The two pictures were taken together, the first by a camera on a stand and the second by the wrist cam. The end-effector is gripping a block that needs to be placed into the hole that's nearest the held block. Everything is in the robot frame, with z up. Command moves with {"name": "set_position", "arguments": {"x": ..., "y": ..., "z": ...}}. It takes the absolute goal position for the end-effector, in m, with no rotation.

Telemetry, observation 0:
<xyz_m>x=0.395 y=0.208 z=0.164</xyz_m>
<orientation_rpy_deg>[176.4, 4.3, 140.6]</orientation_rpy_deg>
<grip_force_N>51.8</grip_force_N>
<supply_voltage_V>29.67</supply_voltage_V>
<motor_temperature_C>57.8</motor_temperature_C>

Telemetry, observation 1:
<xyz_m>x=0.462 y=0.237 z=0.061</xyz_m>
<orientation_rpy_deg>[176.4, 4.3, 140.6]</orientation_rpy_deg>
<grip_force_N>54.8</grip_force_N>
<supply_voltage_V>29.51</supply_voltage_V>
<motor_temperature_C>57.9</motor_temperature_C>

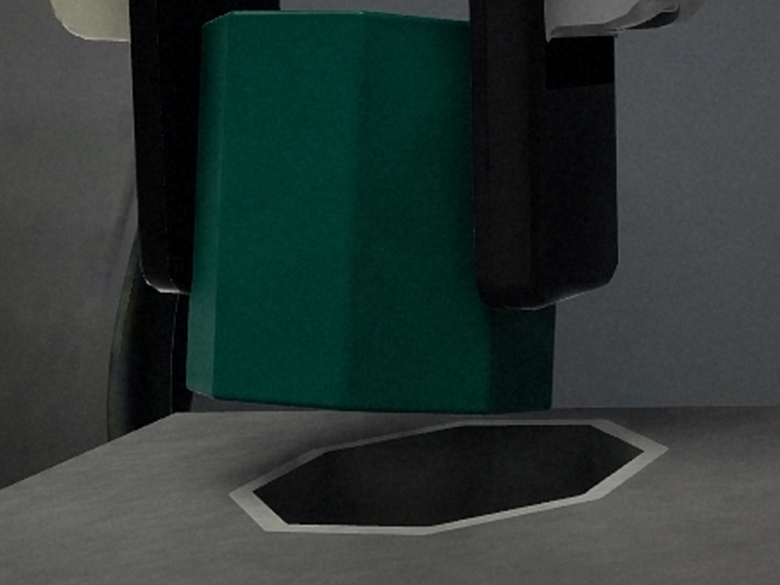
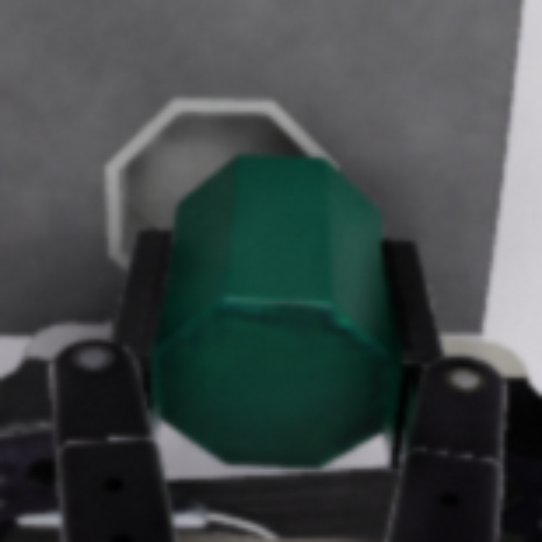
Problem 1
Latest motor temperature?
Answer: 57.9 C
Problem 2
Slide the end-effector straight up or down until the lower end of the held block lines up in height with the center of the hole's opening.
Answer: {"name": "set_position", "arguments": {"x": 0.462, "y": 0.237, "z": 0.054}}
